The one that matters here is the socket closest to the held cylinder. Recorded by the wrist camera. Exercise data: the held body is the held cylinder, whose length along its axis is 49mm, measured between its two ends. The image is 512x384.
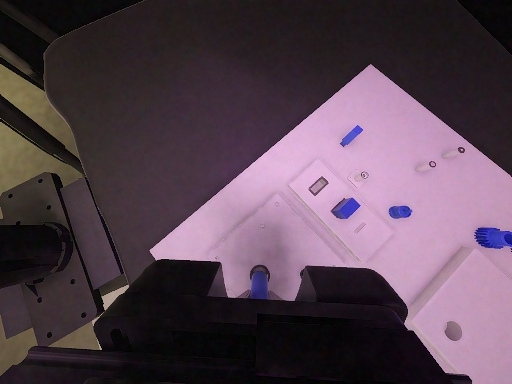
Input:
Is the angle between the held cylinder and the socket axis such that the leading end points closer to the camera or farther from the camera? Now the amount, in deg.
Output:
10.6° closer

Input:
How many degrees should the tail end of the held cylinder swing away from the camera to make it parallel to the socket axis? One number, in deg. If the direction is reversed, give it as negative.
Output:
-10.6

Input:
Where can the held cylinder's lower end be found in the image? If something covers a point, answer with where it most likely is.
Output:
[259, 278]

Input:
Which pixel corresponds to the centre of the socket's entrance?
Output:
[259, 275]

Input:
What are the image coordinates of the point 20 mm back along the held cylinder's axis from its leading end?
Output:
[259, 289]

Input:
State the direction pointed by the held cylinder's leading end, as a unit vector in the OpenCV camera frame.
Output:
[0.03, 0.01, 1.00]

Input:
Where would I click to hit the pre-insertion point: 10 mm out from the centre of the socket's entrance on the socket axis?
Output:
[259, 278]

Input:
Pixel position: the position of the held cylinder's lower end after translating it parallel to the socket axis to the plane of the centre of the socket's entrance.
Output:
[259, 275]

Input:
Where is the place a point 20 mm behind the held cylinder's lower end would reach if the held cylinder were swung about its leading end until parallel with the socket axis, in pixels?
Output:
[259, 285]
